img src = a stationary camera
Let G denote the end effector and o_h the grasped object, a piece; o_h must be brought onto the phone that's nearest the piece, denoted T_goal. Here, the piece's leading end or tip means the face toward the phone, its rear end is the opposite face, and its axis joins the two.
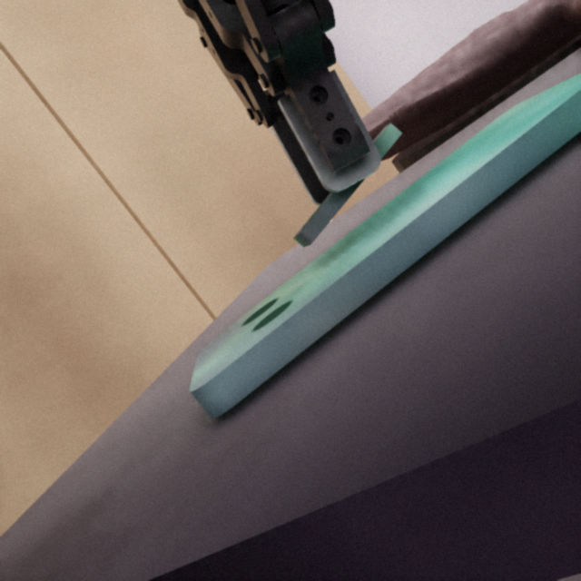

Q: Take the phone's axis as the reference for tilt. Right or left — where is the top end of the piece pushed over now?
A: It is pushed over to the left.

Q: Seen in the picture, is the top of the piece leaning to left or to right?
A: left

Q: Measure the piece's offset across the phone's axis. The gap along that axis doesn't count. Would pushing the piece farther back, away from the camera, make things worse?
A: Yes

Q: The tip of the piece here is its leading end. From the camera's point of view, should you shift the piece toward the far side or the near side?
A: The near side
